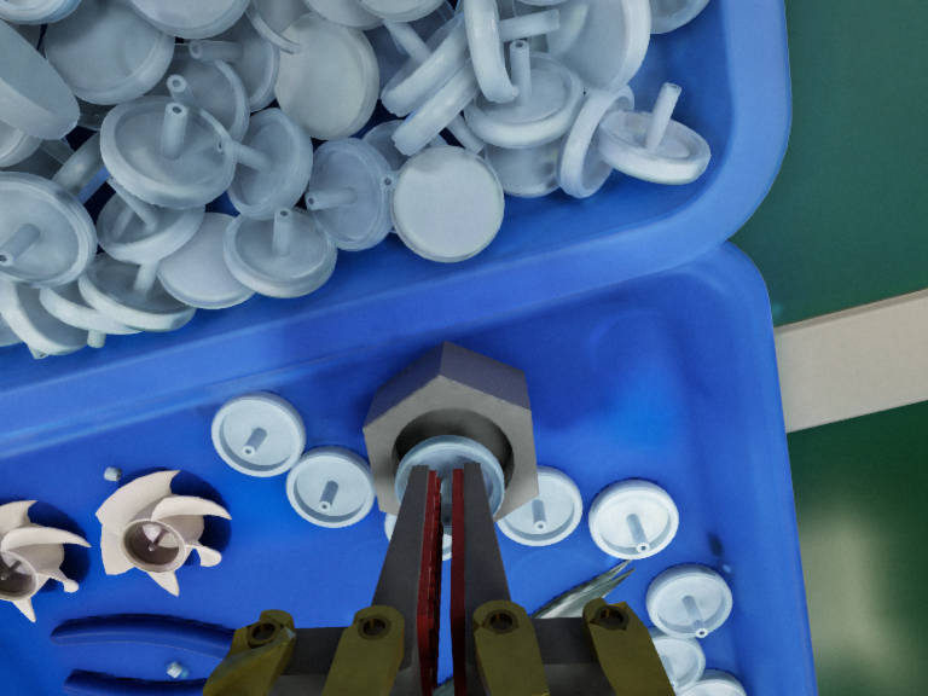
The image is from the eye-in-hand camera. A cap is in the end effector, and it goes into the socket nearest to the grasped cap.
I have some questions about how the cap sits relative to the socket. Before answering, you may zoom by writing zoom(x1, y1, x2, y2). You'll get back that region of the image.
zoom(350, 350, 600, 600)
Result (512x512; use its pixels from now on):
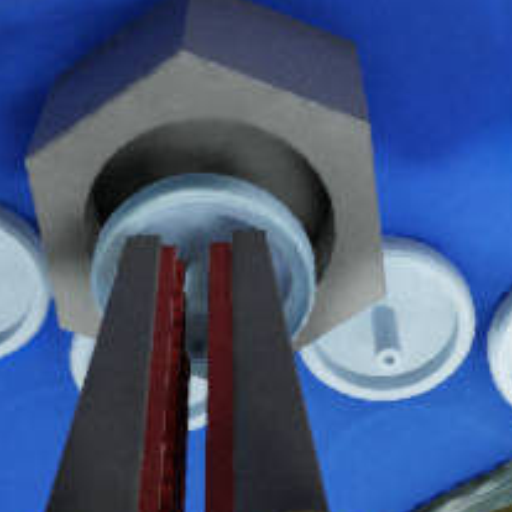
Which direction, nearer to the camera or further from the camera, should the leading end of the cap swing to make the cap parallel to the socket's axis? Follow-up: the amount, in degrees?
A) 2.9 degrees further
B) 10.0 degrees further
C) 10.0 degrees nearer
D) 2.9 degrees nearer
A
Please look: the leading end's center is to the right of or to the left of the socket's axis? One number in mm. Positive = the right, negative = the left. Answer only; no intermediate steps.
-0.3
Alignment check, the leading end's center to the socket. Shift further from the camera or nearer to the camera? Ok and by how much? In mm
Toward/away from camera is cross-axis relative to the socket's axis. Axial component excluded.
2.9 mm nearer
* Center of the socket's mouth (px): (209, 231)
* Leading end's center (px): (204, 262)
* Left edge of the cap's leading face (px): (100, 253)
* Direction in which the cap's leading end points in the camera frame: [0.03, -0.40, 0.92]
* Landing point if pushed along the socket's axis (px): (206, 247)
